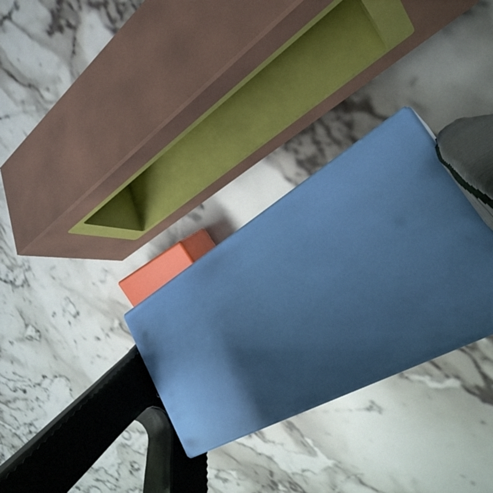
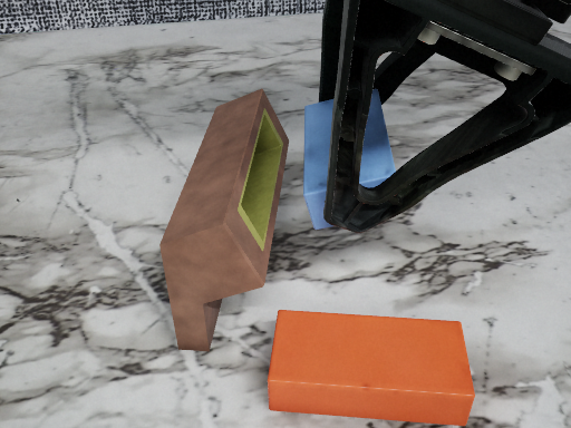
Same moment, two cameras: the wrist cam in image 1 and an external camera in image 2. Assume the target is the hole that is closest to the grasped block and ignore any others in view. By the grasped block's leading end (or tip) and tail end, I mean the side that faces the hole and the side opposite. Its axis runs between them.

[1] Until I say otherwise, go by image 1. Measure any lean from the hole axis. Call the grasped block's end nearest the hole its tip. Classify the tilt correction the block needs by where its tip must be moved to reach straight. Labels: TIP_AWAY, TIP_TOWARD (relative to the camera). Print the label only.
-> TIP_AWAY
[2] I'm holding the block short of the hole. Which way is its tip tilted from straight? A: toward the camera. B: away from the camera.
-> A
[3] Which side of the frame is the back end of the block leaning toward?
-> Right
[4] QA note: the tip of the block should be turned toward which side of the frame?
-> Right
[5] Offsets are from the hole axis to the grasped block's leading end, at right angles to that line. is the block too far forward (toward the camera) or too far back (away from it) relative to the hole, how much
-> too far back, 2.0 mm
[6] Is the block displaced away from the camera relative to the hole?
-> Yes
